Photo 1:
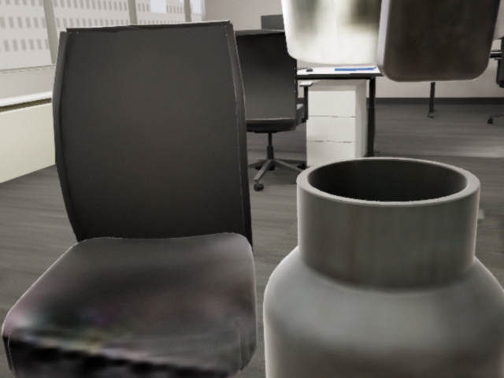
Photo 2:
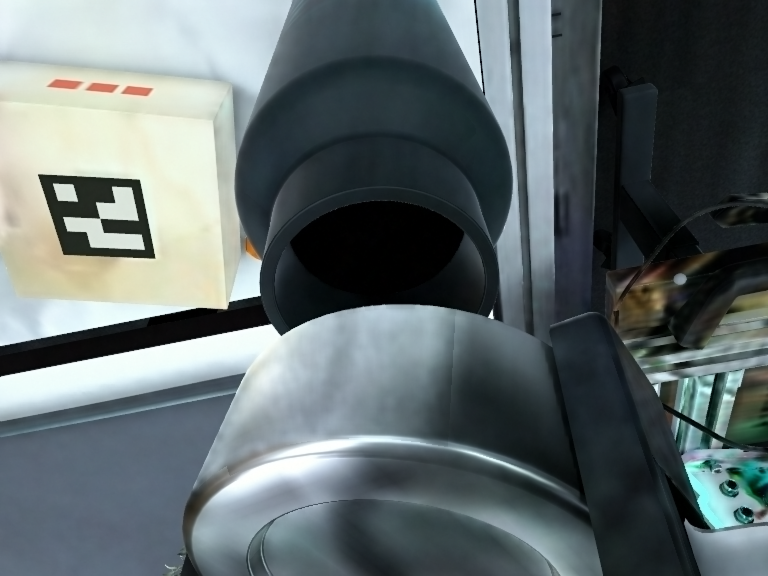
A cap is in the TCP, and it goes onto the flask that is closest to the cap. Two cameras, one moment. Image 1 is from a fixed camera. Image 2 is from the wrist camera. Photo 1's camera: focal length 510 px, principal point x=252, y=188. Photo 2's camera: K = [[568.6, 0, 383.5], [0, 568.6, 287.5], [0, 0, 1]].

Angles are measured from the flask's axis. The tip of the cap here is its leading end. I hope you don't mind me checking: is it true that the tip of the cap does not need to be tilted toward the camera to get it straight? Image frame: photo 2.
No

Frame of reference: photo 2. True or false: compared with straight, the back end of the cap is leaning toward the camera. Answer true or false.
true

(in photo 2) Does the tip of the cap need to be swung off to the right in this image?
No.

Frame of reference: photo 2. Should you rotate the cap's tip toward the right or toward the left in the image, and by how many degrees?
Toward the left, 10°

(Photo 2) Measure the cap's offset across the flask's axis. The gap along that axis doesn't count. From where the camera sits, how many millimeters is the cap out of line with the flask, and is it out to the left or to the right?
4.2 mm, to the right

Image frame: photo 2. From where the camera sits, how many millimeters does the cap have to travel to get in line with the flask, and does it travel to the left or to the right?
4.2 mm, to the left
